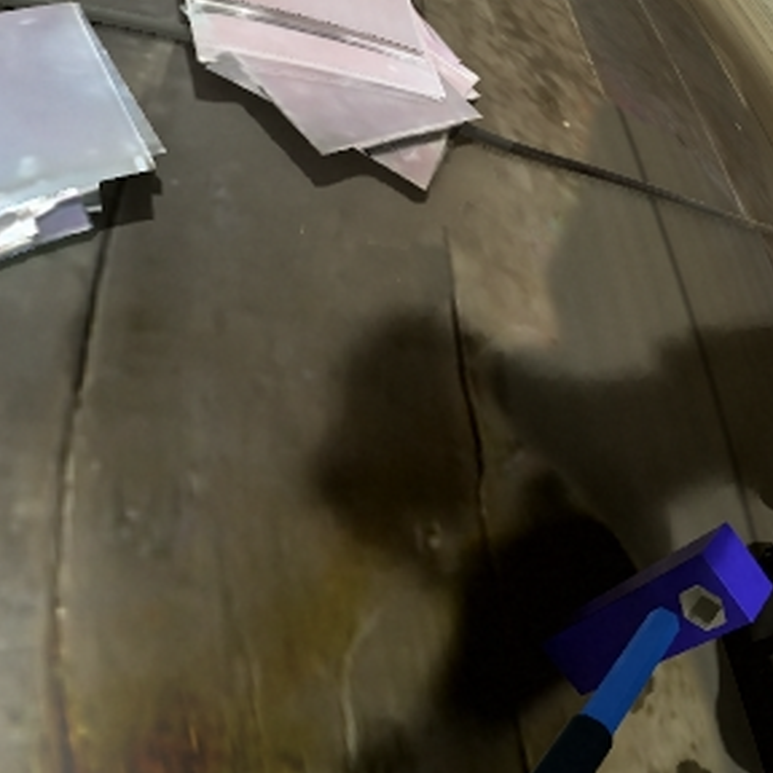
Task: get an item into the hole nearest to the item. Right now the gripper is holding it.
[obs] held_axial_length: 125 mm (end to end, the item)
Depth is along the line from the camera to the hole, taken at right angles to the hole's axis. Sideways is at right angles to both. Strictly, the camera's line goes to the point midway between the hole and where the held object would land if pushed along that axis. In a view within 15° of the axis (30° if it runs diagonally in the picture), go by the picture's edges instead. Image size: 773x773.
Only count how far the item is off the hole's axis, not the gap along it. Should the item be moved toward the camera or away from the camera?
away from the camera
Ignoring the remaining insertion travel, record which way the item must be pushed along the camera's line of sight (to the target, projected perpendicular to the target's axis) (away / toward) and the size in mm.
Away, 3.1 mm
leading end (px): x=664, y=620
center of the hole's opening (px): x=702, y=608
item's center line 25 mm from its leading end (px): x=626, y=678
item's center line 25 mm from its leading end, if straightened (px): x=622, y=674
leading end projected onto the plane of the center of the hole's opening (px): x=690, y=588
